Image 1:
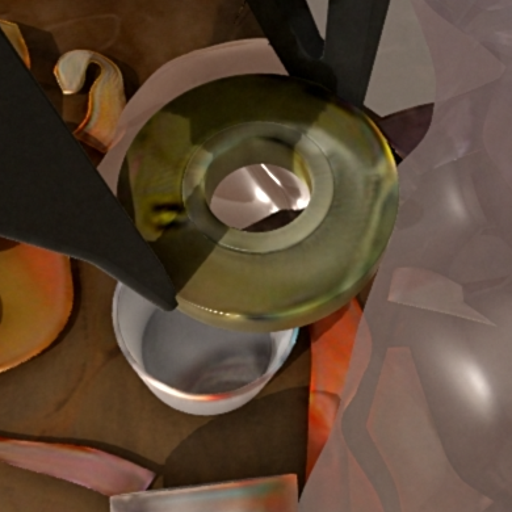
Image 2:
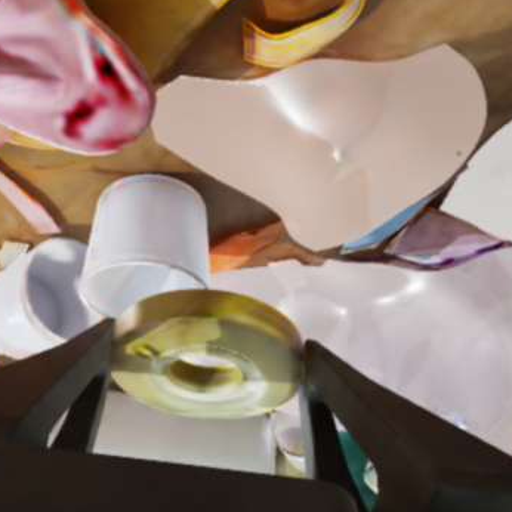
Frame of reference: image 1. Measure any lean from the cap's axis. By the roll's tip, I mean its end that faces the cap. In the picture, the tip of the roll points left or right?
right

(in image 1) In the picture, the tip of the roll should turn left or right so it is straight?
left

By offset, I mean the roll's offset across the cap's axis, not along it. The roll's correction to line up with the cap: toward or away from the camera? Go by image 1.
Toward

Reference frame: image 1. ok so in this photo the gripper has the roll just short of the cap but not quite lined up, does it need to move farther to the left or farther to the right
farther to the left
